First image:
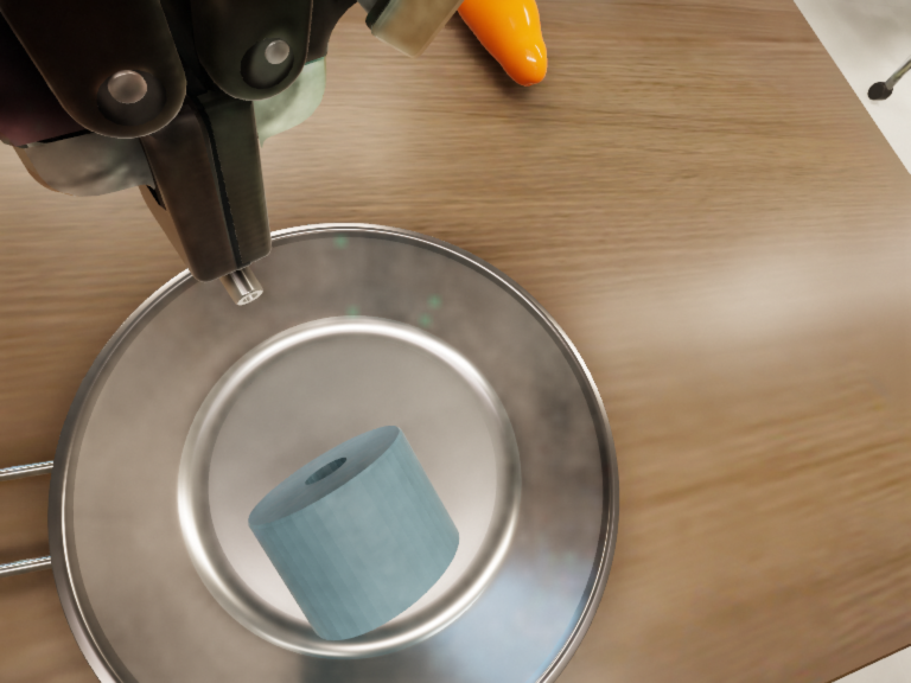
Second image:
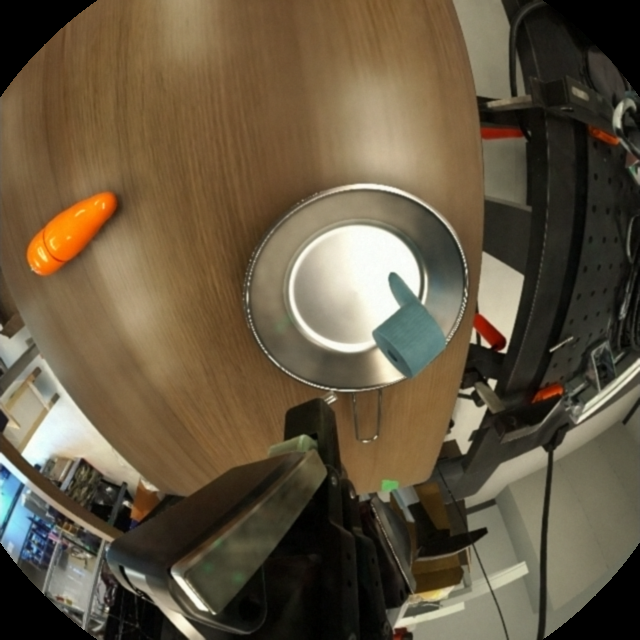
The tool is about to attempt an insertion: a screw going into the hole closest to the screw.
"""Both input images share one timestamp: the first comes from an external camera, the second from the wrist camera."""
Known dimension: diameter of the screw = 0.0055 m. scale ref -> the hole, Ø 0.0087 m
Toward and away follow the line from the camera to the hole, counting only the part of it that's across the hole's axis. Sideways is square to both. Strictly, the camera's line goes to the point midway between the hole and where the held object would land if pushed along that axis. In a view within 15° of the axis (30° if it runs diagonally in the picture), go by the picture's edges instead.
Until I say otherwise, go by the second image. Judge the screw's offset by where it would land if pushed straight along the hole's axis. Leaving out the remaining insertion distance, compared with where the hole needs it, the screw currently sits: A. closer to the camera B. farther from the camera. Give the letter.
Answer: A

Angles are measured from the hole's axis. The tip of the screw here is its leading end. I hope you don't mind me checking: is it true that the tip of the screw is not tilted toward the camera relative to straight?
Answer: No

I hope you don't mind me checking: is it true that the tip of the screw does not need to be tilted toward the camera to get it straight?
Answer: Yes

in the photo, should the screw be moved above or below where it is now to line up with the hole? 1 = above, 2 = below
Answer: 2

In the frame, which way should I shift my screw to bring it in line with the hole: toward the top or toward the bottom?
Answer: bottom

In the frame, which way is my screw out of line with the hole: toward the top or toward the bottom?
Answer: top

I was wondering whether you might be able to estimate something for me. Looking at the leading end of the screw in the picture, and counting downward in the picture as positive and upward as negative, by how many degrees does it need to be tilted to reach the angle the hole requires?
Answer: -6°

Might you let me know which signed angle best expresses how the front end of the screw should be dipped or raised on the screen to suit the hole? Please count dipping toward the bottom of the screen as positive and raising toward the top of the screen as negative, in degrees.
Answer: -6°
